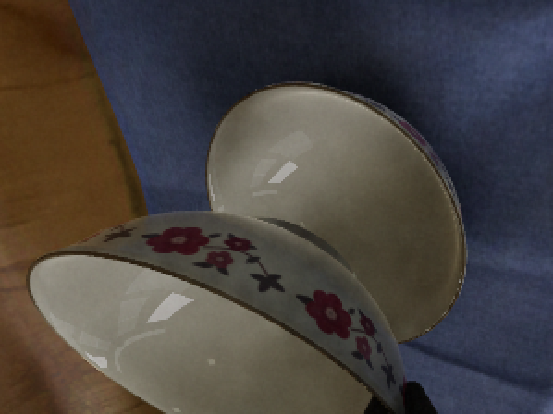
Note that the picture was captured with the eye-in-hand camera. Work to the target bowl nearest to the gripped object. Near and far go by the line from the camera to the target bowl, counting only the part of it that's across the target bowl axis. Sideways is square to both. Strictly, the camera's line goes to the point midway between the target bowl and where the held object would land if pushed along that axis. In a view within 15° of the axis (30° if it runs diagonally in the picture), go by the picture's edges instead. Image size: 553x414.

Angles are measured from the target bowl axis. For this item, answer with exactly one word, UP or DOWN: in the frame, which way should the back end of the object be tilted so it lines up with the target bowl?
UP
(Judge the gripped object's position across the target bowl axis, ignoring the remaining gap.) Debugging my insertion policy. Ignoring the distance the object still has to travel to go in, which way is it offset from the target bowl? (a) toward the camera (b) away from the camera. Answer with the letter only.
a
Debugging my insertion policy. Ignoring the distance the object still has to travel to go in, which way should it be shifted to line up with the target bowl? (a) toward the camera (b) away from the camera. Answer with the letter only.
b
